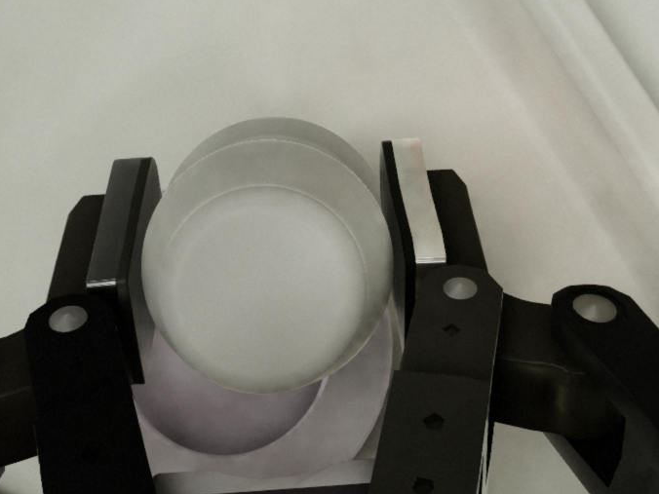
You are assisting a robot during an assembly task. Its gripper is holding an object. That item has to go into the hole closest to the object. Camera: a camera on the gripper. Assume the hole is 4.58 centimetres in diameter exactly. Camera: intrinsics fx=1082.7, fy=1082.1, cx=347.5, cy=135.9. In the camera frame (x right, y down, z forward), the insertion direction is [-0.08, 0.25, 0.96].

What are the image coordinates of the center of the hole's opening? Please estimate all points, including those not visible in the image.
(223, 344)
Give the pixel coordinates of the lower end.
(275, 231)
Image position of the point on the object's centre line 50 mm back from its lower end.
(267, 271)
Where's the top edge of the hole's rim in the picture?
(226, 235)
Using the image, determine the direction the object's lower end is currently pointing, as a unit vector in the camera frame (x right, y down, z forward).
[-0.04, -0.03, 1.00]
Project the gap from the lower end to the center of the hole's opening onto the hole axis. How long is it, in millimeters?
Can't tell exactly when looking along the axis: probably 17 to 41 mm. A look from the side would help.
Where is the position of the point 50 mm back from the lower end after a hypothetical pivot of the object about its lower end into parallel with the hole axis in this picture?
(280, 175)
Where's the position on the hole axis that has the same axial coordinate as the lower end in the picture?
(220, 336)
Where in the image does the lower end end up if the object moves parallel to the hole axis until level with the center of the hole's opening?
(273, 248)
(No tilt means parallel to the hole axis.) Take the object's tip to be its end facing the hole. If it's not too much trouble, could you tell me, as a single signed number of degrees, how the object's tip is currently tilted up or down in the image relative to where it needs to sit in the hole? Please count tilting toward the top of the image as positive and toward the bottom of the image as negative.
+16°
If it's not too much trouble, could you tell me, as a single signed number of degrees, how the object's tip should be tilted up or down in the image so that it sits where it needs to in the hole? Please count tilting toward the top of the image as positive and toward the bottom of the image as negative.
-16°
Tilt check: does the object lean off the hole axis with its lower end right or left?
right
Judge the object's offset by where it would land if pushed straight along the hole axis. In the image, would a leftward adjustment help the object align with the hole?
Yes
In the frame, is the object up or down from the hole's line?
It's up from the line in the frame.
